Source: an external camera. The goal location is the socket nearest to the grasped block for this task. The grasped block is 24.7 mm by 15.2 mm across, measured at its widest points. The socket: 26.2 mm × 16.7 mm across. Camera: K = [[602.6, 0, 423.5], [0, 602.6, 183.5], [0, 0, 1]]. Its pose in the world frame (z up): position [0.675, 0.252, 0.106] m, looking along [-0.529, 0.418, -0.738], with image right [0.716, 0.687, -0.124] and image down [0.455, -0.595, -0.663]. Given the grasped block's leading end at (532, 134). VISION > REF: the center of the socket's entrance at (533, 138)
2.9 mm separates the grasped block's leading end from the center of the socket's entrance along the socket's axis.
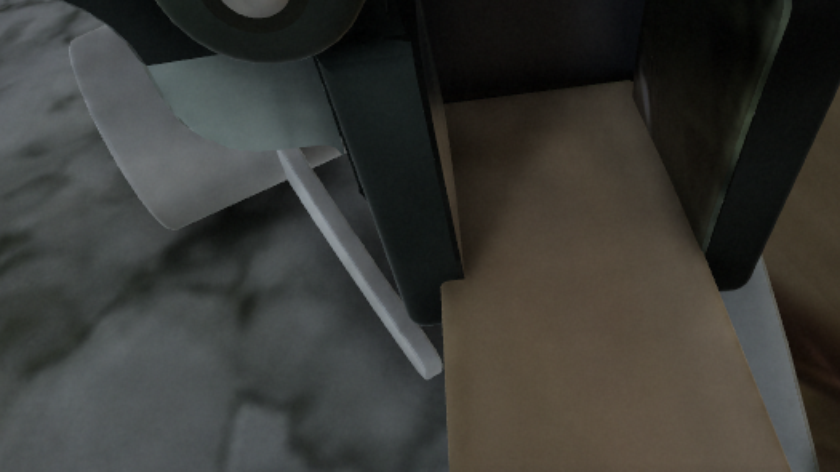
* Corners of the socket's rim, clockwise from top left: (432, 102), (637, 80), (622, 169), (445, 187)
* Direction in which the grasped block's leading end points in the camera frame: [-0.02, -0.74, 0.67]
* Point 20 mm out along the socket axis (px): (557, 256)
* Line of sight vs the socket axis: 45°
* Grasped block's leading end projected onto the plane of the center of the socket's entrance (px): (529, 119)
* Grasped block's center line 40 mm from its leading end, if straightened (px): (597, 450)
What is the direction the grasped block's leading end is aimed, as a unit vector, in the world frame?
[-0.71, 0.71, 0.00]
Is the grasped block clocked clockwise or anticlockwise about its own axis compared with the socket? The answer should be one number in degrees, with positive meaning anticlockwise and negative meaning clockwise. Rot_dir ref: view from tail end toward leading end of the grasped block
1
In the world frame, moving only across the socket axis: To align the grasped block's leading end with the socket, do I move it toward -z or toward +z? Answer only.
-z
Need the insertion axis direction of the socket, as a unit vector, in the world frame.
[-0.71, 0.71, 0.00]
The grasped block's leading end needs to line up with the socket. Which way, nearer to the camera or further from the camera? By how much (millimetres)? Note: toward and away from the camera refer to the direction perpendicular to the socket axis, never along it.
Further, 4 mm
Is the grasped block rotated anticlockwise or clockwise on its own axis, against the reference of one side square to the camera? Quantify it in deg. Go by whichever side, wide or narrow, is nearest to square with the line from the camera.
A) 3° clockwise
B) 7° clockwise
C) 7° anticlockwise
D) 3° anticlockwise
B
